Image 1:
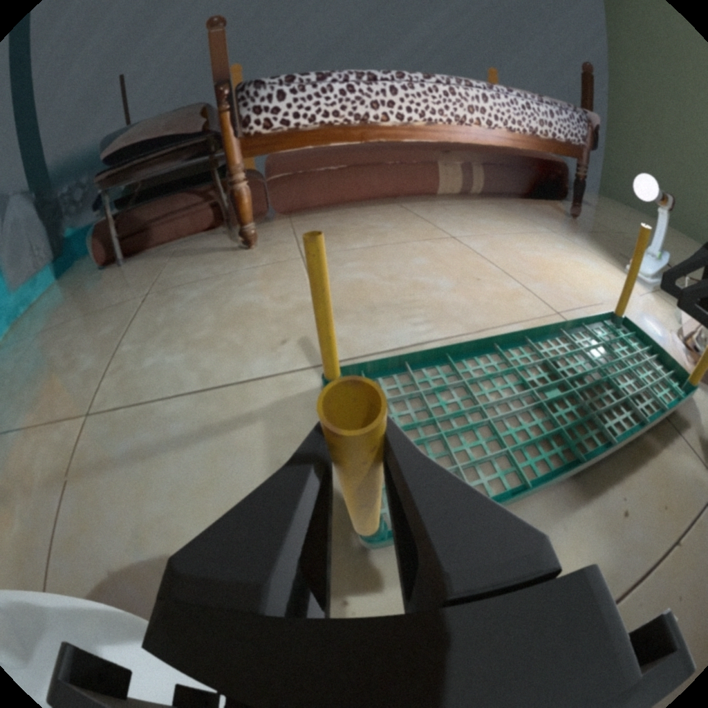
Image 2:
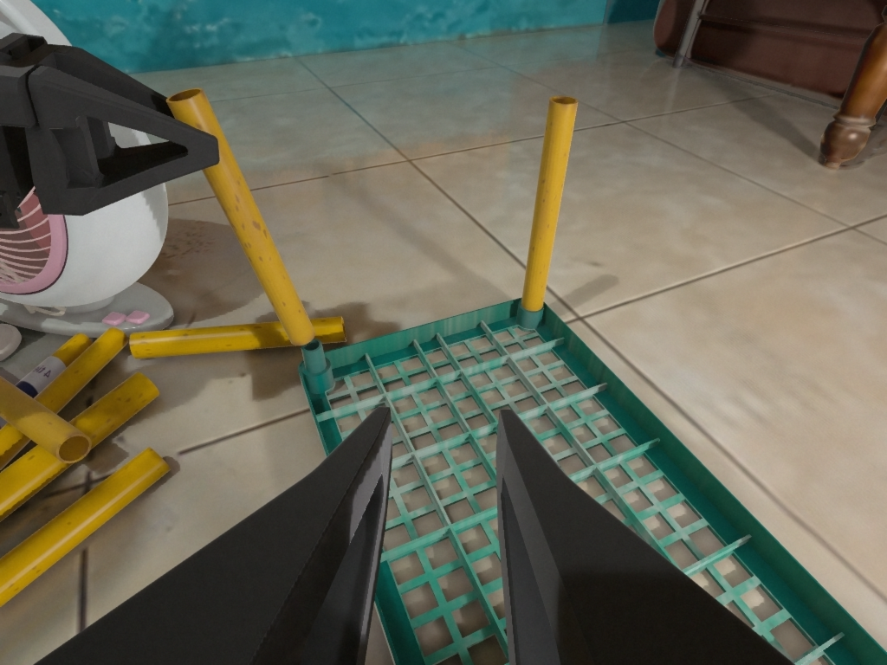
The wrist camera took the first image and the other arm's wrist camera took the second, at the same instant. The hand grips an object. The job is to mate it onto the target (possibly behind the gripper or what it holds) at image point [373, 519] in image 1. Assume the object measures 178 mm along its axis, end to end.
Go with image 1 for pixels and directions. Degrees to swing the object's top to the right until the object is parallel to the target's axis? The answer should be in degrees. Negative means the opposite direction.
0
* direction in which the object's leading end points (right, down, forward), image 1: [0.06, 0.65, 0.76]
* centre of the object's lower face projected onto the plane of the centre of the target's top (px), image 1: [366, 525]
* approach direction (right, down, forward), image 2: [-0.01, 0.76, 0.65]
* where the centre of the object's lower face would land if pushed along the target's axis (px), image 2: [303, 341]
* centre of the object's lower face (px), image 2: [302, 336]
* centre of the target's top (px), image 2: [311, 345]
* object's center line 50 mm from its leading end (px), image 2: [277, 285]
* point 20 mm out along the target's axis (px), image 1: [372, 509]
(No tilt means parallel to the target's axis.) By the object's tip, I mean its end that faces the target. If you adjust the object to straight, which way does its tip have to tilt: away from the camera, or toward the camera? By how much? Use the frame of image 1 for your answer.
Toward the camera, 10 degrees
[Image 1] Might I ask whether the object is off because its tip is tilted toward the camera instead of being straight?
No
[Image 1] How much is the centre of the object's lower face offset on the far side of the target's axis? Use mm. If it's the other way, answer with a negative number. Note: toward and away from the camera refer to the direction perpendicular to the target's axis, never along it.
-5
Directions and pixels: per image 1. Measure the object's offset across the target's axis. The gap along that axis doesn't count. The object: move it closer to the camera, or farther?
Farther
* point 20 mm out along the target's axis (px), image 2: [307, 325]
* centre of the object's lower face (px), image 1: [366, 523]
